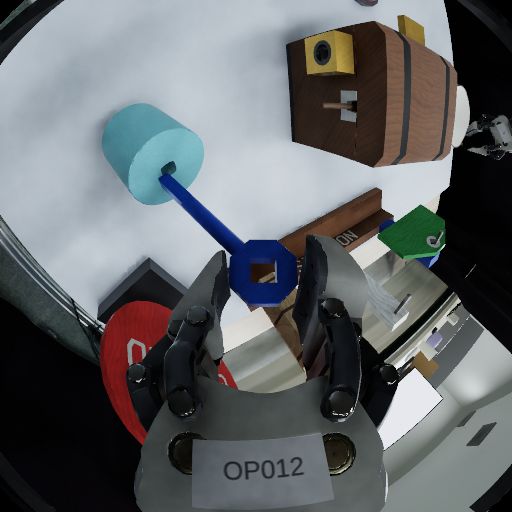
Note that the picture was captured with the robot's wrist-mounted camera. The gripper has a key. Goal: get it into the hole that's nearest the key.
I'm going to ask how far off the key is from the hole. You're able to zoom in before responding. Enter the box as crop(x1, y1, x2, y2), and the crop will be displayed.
crop(110, 110, 210, 210)
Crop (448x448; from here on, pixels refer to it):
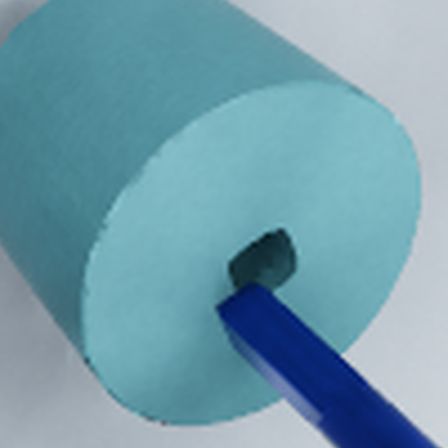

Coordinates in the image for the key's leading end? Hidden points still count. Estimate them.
(237, 306)

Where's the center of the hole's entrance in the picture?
(263, 266)

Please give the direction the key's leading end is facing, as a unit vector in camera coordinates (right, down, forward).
[-0.71, -0.65, 0.26]

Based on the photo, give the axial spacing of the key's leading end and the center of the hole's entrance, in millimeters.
2.5

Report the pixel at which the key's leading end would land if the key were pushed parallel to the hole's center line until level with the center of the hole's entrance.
(229, 298)

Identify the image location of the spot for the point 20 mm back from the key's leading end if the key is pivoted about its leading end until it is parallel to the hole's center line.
(306, 378)

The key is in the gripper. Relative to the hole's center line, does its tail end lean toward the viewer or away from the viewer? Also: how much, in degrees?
1° away

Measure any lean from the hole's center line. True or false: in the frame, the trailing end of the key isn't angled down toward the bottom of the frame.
True

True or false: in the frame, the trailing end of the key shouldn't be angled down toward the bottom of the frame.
False

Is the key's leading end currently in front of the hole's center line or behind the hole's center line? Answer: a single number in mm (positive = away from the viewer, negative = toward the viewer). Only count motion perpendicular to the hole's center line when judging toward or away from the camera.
-0.4

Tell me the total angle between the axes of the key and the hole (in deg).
2
